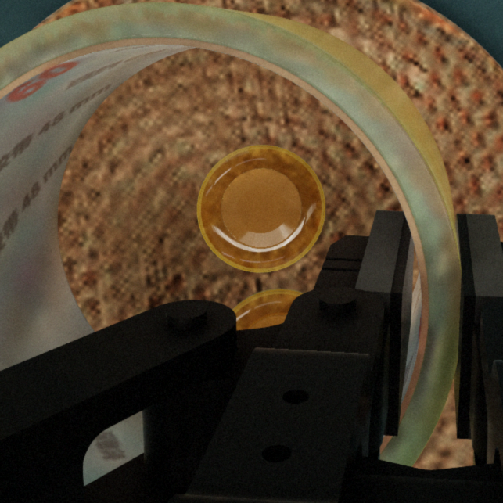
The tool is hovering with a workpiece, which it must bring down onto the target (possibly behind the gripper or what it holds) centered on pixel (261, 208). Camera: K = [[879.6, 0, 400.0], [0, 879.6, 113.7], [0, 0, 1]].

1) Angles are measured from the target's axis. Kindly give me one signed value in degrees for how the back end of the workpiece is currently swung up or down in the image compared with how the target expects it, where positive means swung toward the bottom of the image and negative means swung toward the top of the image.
+11°
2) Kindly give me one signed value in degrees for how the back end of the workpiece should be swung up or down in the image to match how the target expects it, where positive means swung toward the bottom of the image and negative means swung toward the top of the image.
-11°
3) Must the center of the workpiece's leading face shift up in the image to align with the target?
Yes
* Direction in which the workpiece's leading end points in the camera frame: [0.03, -0.09, 1.00]
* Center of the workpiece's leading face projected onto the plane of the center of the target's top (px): (242, 226)
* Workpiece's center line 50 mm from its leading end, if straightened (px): (229, 235)
